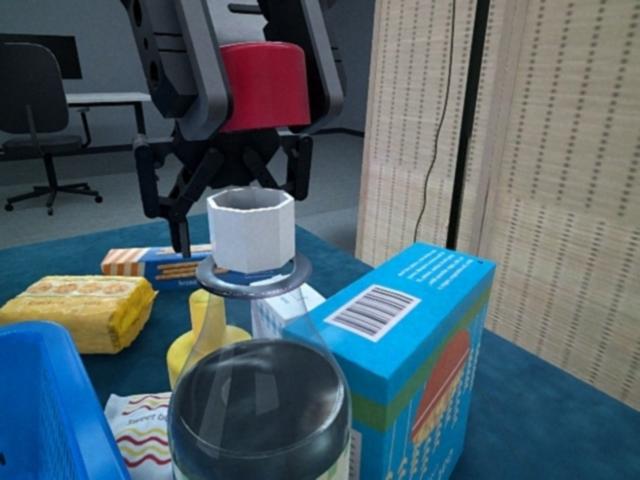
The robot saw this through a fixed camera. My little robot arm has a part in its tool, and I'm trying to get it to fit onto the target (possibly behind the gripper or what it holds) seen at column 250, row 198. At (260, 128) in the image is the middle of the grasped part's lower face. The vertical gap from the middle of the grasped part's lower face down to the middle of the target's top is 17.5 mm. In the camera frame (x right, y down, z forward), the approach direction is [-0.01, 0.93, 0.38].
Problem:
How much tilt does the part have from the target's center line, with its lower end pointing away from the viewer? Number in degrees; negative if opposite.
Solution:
-8
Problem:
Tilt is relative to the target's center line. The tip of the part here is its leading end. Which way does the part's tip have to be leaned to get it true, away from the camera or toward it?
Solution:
Away
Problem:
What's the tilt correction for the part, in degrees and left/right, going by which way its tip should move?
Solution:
4° left
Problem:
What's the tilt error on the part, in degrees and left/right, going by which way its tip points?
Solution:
4° right
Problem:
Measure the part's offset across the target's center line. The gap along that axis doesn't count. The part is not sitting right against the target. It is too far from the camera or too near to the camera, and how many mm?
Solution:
Too far from the camera, by 13.0 mm.
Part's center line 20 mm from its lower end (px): (251, 54)
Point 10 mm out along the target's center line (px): (248, 163)
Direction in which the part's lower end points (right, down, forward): [0.09, 0.96, 0.25]
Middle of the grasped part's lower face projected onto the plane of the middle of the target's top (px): (262, 186)
